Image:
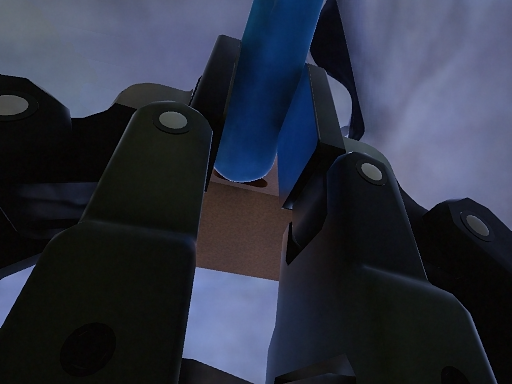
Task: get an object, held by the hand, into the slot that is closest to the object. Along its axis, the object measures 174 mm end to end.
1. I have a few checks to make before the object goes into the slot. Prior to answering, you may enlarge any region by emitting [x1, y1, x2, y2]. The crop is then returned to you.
[60, 0, 360, 300]
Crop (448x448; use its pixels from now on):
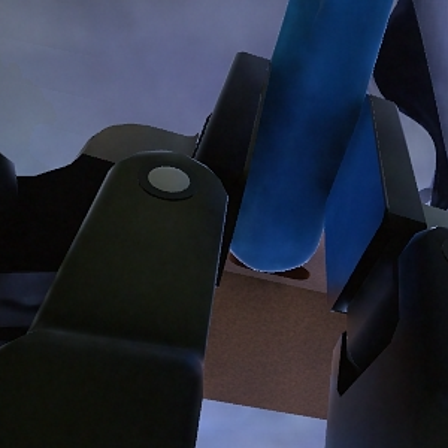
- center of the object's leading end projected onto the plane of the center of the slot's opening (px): (255,286)
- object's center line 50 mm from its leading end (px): (321,64)

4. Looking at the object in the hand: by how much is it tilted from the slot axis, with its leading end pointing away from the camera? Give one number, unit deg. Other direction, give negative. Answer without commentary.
15.2
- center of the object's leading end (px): (259,267)

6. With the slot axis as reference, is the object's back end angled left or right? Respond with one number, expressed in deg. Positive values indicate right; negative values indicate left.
1.8

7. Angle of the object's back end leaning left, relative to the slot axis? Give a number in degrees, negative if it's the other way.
-1.8
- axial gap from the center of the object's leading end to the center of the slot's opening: 0.58 cm

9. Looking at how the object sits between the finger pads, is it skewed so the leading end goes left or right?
right
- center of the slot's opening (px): (270,265)
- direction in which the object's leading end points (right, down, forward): [-0.27, 0.67, 0.69]

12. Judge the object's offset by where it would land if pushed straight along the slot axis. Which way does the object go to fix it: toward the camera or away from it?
Away from the camera, 14.1 mm.
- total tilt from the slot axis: 15.3°
